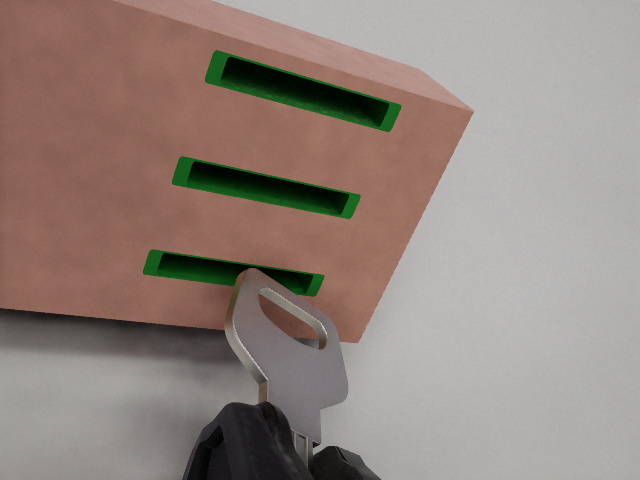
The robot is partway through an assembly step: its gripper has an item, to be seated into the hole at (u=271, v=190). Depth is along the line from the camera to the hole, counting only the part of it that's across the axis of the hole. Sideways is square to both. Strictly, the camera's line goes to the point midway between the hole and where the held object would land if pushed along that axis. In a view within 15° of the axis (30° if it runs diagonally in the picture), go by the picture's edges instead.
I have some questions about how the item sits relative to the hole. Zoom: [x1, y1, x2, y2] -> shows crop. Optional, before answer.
[90, 120, 450, 480]
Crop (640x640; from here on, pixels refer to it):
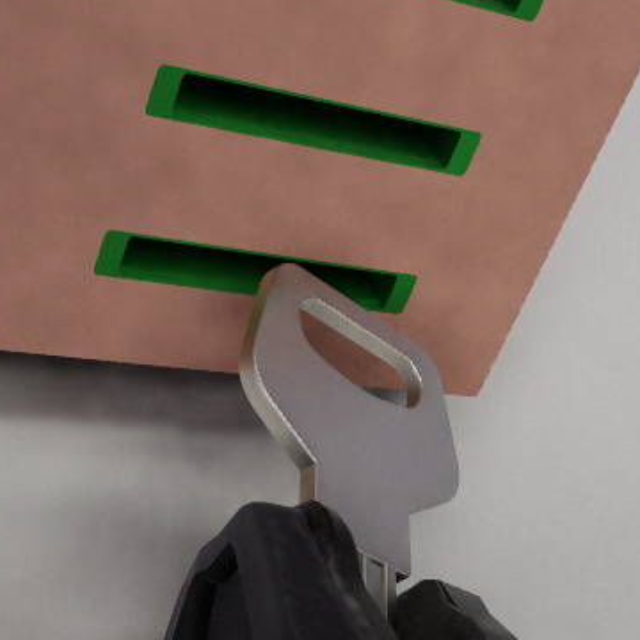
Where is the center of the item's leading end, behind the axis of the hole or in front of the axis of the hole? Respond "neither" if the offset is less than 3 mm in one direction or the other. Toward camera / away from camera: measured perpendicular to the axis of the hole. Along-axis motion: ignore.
behind
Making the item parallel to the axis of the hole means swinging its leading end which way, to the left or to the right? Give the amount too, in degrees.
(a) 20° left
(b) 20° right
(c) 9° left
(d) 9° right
a
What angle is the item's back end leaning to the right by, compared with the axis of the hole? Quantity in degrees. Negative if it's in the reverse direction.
-20
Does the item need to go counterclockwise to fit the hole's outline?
Yes
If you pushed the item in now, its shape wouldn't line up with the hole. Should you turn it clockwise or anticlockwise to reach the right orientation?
Turn it anticlockwise.
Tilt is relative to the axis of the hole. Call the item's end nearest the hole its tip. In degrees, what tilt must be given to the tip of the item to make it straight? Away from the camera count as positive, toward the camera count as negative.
+5°
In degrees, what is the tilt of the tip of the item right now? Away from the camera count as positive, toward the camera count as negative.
-5°
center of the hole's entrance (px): (323, 124)
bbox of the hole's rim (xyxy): [169, 72, 462, 170]
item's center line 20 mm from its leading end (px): (356, 498)
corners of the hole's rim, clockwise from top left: (183, 72), (462, 132), (445, 170), (169, 116)
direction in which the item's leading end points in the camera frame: [-0.03, -0.71, 0.70]
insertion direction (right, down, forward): [-0.33, -0.53, 0.78]
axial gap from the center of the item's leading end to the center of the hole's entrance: 8.2 mm
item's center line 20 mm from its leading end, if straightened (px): (428, 457)
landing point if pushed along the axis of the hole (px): (330, 261)
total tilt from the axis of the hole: 21°
